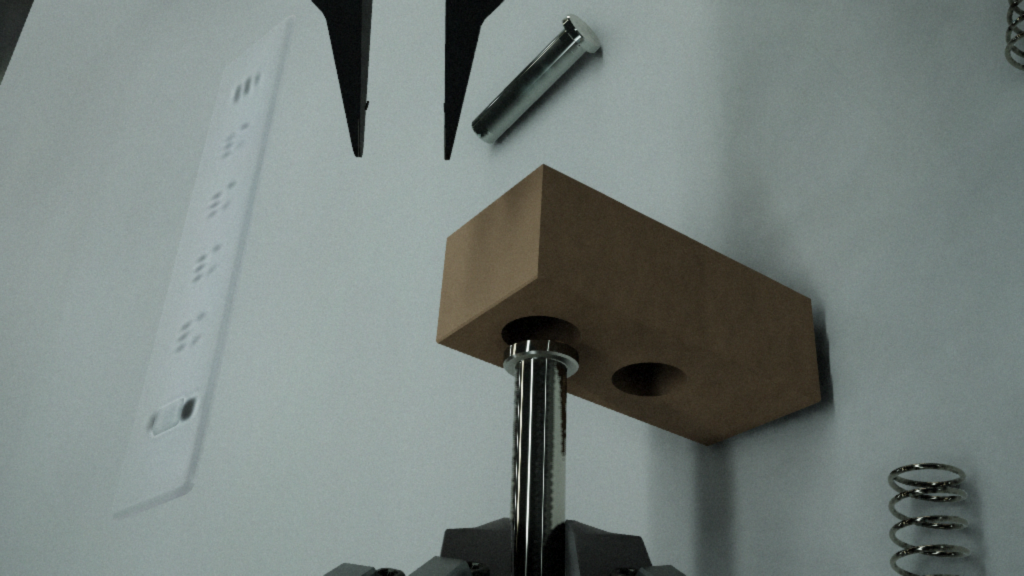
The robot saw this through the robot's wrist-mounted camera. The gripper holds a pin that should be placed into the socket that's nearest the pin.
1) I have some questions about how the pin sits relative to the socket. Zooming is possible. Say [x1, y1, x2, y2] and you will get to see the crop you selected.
[340, 216, 700, 576]
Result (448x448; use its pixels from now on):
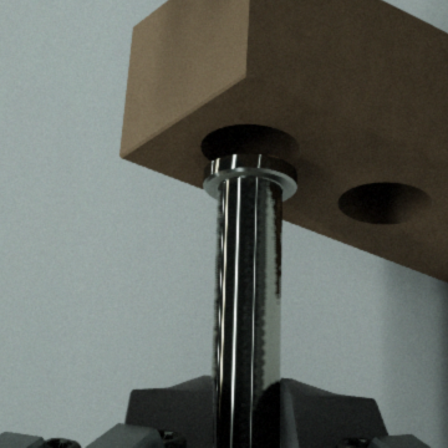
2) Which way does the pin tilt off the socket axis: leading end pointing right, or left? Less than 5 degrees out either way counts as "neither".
neither
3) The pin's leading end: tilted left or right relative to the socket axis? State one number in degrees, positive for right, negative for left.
-1
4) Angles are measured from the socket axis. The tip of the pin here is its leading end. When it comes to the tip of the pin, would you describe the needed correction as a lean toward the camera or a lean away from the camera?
Away
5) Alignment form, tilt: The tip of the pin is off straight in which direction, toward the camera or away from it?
The tip is off straight by 4° toward the camera.
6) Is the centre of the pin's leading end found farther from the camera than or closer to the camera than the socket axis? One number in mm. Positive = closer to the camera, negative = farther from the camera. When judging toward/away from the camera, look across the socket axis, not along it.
-3.9
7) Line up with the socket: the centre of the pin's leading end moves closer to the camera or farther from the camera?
Closer
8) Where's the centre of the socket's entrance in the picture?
(250, 149)
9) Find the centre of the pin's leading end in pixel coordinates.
(250, 171)
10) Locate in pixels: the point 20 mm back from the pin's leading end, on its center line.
(248, 275)
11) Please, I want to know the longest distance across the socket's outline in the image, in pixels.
100
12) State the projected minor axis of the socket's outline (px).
48
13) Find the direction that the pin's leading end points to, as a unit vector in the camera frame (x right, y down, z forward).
[0.03, -0.88, 0.46]
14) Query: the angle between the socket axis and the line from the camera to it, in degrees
61
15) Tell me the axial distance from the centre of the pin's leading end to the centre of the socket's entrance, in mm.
2.4
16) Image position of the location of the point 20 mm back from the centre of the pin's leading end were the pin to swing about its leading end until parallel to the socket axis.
(245, 273)
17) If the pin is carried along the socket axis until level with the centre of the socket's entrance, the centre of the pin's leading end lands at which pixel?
(250, 159)
